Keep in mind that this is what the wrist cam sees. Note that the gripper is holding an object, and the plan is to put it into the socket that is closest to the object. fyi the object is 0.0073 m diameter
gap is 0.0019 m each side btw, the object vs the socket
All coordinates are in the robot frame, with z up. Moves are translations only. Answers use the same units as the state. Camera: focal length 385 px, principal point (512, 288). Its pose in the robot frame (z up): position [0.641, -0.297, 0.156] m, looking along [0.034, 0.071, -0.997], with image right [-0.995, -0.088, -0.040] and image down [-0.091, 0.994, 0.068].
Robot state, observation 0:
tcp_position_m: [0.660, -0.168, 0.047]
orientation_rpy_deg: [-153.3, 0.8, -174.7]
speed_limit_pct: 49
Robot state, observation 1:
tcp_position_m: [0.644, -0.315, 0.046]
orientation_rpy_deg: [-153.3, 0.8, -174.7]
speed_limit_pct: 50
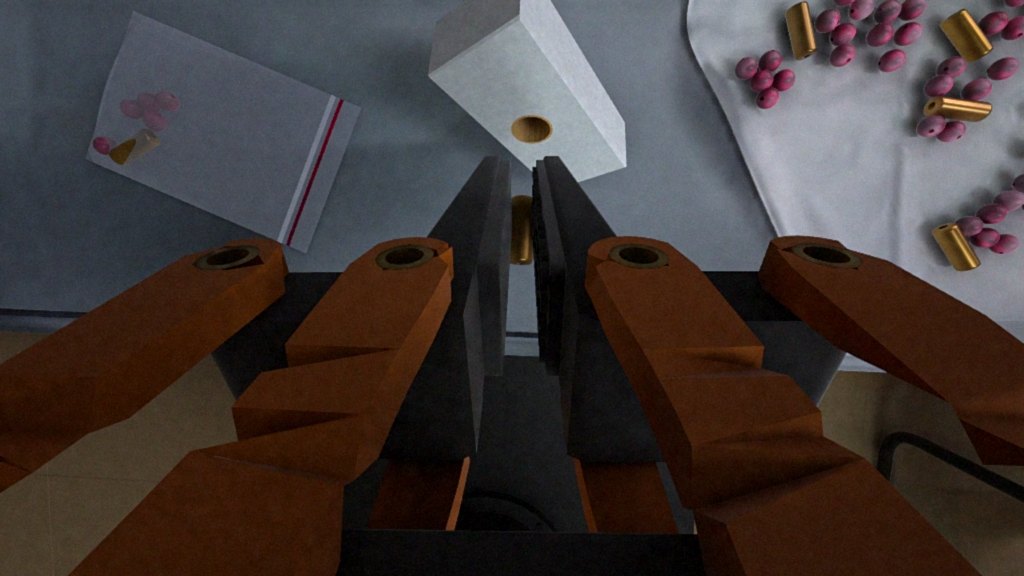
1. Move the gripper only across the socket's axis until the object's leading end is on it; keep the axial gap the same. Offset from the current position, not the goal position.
[-0.002, -0.001, 0.003]
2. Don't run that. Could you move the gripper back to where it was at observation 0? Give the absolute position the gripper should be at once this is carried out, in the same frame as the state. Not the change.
[0.660, -0.168, 0.047]
